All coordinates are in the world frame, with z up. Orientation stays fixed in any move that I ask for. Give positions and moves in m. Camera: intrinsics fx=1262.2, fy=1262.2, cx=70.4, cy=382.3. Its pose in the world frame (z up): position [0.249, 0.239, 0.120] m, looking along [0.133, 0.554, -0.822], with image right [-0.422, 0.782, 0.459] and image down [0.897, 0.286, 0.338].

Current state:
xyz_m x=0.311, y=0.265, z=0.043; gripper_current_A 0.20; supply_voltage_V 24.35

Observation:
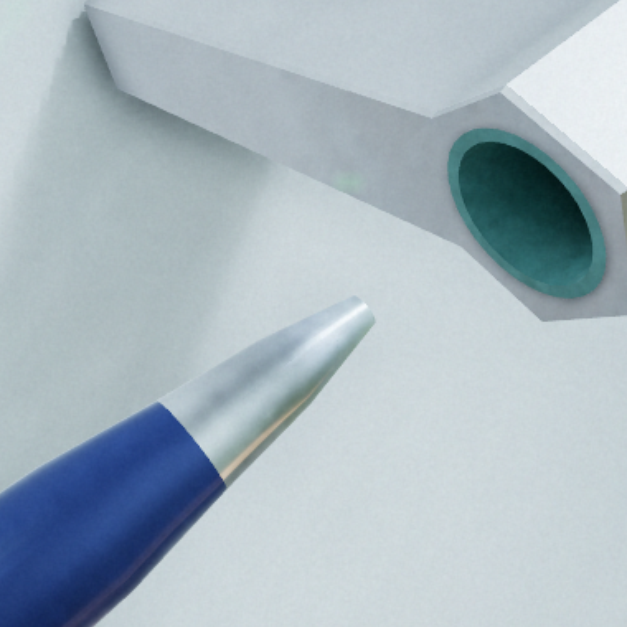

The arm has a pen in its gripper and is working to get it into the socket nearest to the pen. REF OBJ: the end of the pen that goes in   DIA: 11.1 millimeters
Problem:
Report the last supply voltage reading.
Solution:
24.35 V
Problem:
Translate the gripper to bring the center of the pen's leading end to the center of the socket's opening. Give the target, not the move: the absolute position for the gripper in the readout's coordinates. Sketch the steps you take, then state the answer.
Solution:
Now at x=0.311, y=0.265, z=0.043
Move by x=-0.011, y=0.009, z=0.001
x: 0.311 - 0.011 = 0.300
y: 0.265 + 0.009 = 0.274
z: 0.043 + 0.001 = 0.044
Final answer: x=0.300, y=0.274, z=0.044
